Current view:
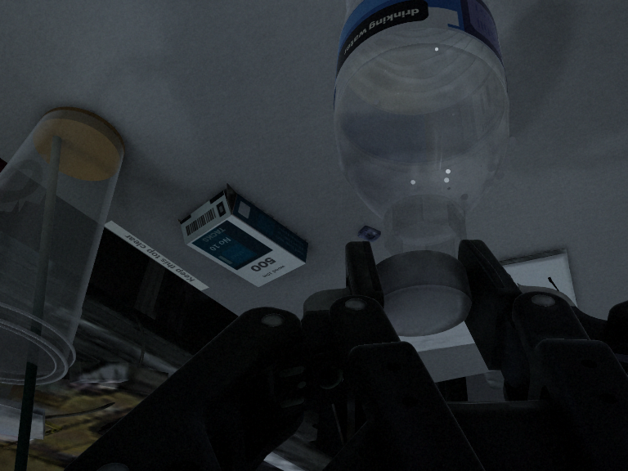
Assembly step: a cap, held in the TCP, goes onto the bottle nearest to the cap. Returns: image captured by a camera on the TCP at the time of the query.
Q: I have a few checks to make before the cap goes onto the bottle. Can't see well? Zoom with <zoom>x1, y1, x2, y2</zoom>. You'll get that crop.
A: <zoom>350, 150, 540, 340</zoom>
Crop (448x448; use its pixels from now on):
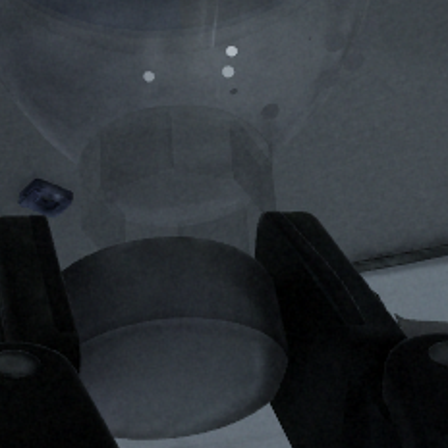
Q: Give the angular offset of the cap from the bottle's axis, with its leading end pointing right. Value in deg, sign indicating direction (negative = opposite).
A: -6
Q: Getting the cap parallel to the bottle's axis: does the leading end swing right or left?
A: Right
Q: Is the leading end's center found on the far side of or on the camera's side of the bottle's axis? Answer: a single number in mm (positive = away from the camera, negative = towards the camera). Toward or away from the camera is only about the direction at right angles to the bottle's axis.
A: 4.5
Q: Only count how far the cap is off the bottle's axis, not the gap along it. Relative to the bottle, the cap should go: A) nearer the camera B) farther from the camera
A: A
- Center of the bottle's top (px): [177, 222]
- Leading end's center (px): [153, 302]
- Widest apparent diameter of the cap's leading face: 240 px
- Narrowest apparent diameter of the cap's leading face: 129 px
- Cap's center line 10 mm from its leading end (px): [164, 371]
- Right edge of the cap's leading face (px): [274, 289]
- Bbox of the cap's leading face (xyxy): [36, 232, 274, 363]
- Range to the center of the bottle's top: 17.2 cm
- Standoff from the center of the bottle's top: 9.0 mm
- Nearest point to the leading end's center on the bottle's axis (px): [179, 281]
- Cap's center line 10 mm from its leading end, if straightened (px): [155, 371]
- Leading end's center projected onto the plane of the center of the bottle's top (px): [152, 244]
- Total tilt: 6°
